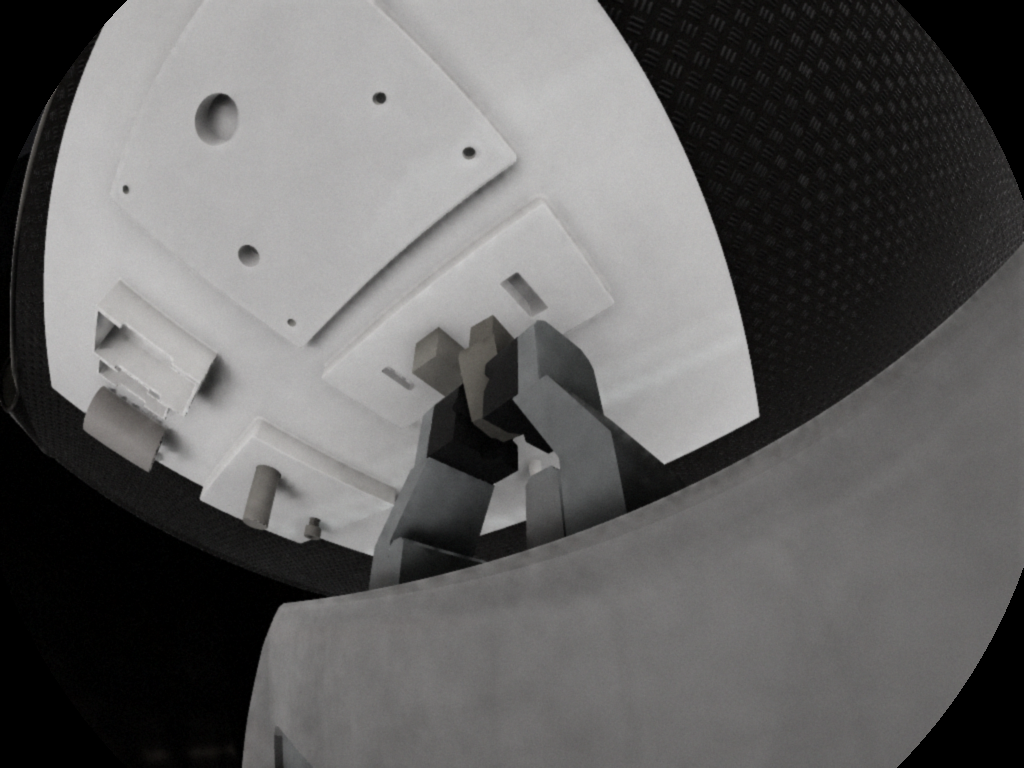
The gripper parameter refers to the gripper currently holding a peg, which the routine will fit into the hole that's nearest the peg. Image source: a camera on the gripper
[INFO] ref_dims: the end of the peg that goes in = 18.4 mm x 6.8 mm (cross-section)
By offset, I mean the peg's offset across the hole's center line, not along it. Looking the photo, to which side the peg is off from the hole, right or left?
Left
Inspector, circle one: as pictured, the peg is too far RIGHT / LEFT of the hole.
Left
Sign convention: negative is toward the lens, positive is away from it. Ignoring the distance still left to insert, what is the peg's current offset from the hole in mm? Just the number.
-12.5
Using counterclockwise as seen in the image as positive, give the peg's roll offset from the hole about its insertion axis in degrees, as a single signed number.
-3
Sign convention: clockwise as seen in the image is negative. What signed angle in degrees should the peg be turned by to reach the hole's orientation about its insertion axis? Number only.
3
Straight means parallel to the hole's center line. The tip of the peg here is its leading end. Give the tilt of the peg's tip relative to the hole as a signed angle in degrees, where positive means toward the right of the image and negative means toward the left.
+4°
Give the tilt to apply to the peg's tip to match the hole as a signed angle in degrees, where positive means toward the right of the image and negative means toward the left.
-4°
